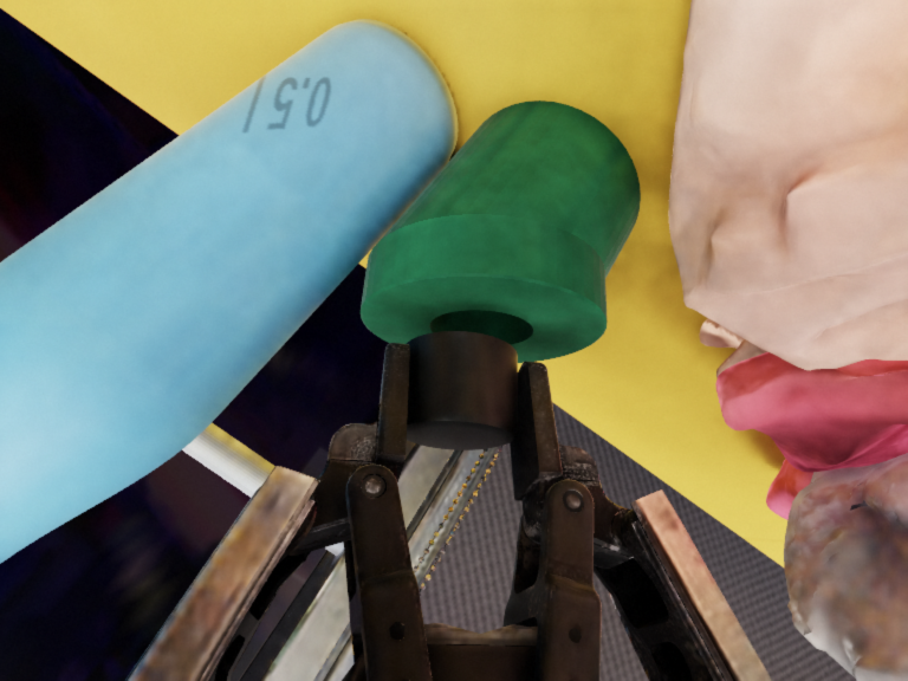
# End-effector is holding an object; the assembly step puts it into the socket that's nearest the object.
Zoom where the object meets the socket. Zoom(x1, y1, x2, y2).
zoom(280, 160, 570, 450)
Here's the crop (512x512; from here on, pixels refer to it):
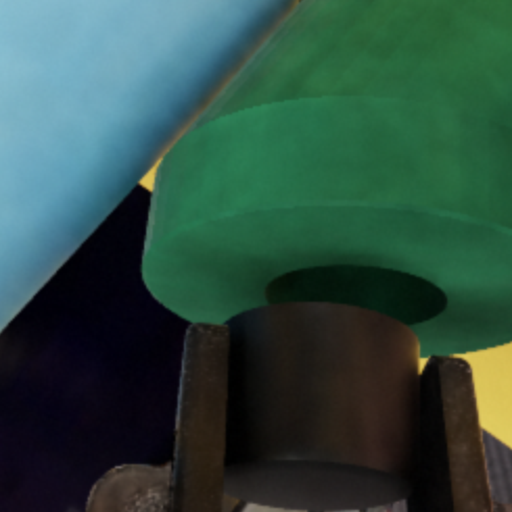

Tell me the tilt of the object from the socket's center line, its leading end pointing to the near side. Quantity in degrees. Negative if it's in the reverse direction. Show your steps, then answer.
If it were straight, the object would be seen about 73° from end-on
It's seen about 67° from end-on
Its rear end leans 73 - 67 = 6° to the near side, so its leading end points to the far side
=> -6

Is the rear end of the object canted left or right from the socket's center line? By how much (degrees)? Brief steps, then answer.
Leading end at x=317, y=344
20 mm back along its center line: x=312, y=449
If it were straight, that would be at x=310, y=451
The difference has a component of 2.5 px right
At about 5.65 px/mm, that's 2.5 / 5.65 = 0.4 mm
Its rear end leans asin(0.4 / 20) = 1° that way, so its leading end points left
=> Right, 1 degree

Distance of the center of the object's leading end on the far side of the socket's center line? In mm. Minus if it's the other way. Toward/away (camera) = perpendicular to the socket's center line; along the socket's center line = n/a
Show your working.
Leading end at x=317, y=344, socket at x=355, y=300
Gap along the axis ≈ 15.6 mm
Pushed straight in, it lands at x=322, y=267
Its miss has a component of 30.6 px to the near side
Scale that way ≈ 1.81 px/mm
Offset = 30.6 / 1.81 = 16.9 mm
=> -16.9

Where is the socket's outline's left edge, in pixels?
x=264, y=294

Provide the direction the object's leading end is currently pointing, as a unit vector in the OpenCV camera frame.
[0.05, -0.91, 0.41]
